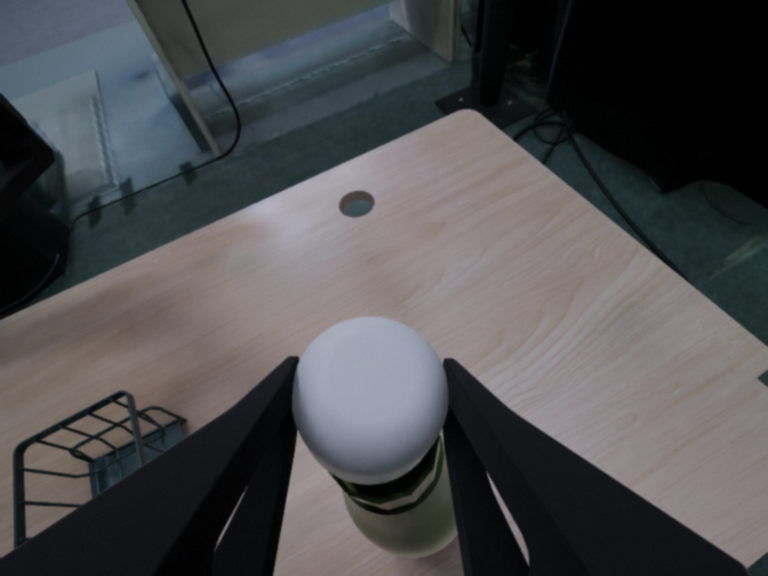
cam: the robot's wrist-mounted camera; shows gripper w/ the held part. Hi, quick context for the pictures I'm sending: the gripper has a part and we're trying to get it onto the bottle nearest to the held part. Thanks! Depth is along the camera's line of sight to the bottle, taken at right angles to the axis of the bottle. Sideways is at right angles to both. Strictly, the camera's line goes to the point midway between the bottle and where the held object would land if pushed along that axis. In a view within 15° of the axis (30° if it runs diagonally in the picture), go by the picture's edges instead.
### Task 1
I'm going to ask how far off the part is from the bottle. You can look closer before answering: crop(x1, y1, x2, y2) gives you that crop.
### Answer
crop(160, 246, 490, 576)
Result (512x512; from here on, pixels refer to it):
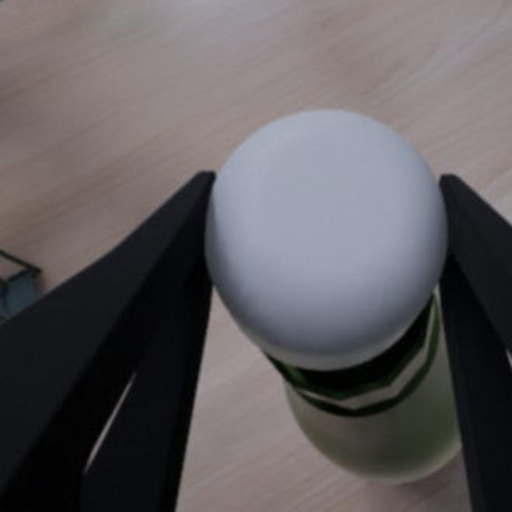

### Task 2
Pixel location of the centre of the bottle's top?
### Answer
(340, 296)

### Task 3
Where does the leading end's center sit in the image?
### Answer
(325, 252)

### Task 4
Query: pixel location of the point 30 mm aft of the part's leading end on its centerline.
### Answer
(329, 203)

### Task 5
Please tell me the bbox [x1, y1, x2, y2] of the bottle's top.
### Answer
[250, 207, 431, 399]

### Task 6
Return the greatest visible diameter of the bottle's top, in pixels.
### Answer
192 px

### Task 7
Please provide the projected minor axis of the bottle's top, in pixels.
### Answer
179 px

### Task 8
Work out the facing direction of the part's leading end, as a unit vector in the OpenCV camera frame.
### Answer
[-0.06, 0.52, 0.85]

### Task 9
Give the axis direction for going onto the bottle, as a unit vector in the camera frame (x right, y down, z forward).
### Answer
[0.11, 0.53, 0.84]

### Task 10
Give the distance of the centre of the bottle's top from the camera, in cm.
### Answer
13.6 cm

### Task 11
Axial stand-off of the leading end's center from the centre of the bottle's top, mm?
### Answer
Can't tell exactly from nearly end-on: probably 1 to 15 mm. A look from the side would help.

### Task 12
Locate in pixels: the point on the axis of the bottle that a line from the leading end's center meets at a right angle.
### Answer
(337, 290)

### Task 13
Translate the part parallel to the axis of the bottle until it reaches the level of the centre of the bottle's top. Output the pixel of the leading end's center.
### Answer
(328, 259)

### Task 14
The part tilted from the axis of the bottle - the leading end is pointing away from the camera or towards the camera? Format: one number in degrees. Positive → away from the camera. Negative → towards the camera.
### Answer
5

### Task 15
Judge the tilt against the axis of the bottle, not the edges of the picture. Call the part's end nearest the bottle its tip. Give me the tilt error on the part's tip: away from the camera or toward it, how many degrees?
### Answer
Away from the camera, 5°

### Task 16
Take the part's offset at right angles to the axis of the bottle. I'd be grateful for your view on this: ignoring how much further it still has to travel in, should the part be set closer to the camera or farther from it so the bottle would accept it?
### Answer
closer

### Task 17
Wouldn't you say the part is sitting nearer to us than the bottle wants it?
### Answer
No
